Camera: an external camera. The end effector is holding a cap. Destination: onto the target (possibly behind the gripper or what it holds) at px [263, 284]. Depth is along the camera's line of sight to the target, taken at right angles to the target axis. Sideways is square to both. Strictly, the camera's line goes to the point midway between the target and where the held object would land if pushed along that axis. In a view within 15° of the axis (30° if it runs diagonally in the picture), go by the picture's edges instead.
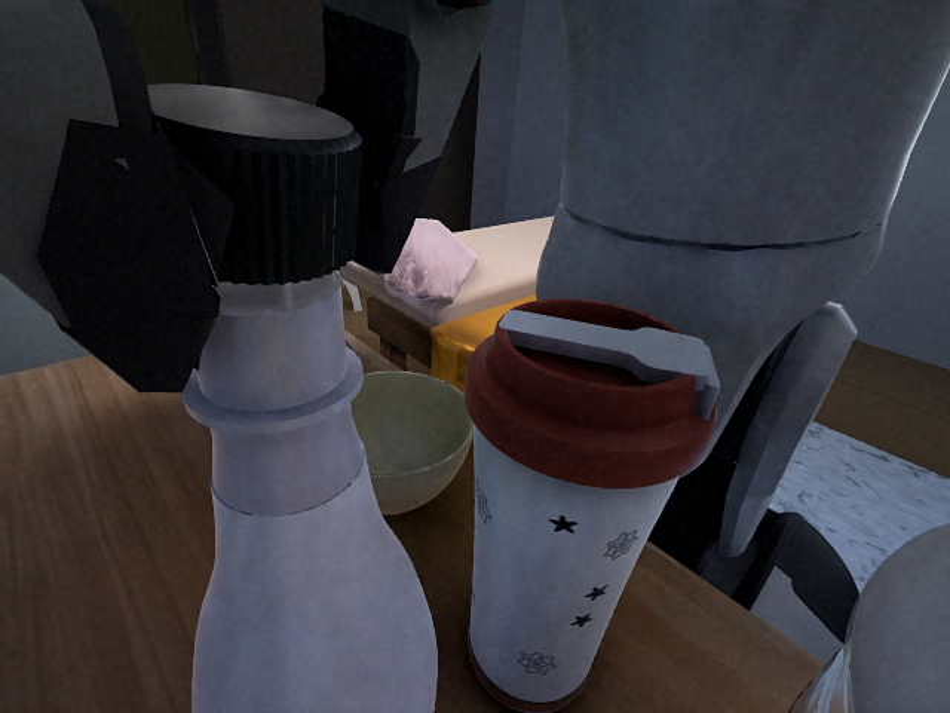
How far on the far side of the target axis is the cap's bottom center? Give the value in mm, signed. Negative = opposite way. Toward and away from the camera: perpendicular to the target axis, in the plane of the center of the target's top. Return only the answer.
0

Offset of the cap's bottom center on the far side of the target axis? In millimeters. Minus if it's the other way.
0

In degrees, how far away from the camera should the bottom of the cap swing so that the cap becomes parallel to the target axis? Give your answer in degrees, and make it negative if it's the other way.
-8.8

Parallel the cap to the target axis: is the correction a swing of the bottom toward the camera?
Yes

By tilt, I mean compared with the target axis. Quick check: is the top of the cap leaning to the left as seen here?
No.

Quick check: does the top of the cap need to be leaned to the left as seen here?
Yes.

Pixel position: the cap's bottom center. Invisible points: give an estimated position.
x=257, y=239

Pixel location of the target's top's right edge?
x=340, y=278

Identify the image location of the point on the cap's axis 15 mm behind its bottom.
x=251, y=143

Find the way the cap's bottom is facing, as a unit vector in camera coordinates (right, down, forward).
[-0.21, 0.80, 0.56]

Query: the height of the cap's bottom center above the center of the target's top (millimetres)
8 mm

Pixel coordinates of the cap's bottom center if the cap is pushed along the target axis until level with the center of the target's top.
x=264, y=284

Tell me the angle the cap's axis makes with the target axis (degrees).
10.1°
